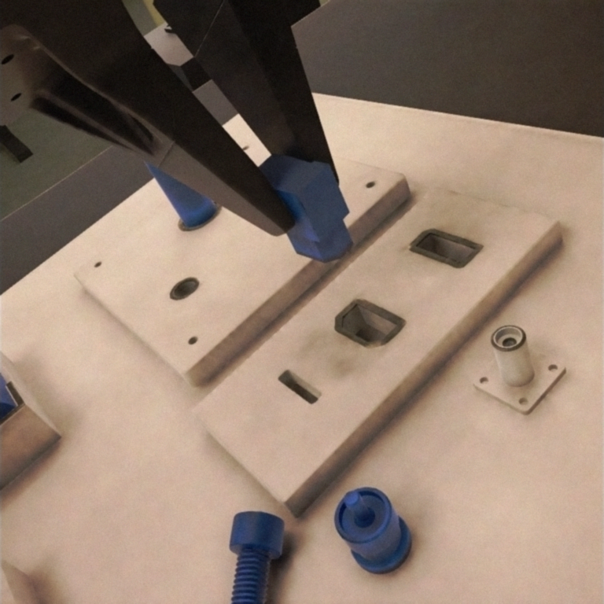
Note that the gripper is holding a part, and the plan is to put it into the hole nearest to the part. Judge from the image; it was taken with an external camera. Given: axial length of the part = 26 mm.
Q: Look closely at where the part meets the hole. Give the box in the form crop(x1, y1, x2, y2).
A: crop(190, 100, 500, 410)
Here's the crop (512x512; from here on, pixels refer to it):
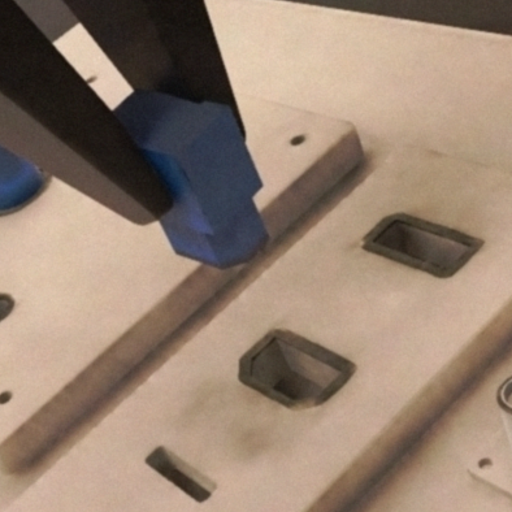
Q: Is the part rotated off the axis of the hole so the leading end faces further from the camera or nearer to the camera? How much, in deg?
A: 1° further
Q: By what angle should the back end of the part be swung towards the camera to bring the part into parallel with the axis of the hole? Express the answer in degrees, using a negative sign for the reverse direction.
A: -1
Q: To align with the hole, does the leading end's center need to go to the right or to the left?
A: right
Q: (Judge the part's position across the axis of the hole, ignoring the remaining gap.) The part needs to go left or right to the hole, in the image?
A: Right
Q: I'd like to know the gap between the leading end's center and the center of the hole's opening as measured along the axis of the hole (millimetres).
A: 31
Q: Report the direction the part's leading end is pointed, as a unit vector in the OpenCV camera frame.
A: [0.37, 0.67, 0.64]
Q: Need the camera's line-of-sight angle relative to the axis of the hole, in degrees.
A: 47
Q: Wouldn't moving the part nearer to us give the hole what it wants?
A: Yes
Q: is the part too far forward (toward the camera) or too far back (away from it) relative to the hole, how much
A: too far back, 2 mm
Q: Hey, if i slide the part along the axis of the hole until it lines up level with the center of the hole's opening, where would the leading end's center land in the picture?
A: [276, 370]
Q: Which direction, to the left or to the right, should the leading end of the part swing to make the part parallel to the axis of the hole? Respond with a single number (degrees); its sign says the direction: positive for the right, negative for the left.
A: 0
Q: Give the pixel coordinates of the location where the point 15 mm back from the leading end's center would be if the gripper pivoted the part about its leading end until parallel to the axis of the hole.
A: [181, 173]
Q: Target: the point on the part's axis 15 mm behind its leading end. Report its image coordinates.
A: [181, 174]
